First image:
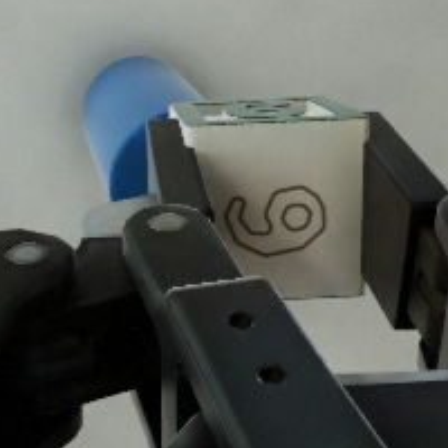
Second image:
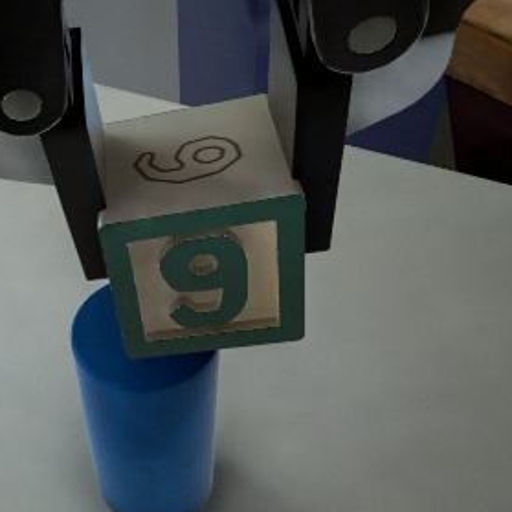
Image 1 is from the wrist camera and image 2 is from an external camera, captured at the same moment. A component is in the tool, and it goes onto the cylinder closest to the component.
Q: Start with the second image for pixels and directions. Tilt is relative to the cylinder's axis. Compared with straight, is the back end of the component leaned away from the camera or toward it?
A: Away from the camera

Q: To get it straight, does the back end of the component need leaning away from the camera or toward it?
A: Toward the camera

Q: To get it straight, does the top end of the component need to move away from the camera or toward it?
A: Toward

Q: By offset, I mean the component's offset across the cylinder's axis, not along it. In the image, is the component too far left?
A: No

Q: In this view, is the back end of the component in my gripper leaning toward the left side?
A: Yes

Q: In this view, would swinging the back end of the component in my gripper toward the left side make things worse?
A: Yes

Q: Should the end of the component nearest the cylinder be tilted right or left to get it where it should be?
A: left

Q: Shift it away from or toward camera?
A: Toward

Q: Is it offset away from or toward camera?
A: Away

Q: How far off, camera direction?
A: 3 mm too far from the camera.
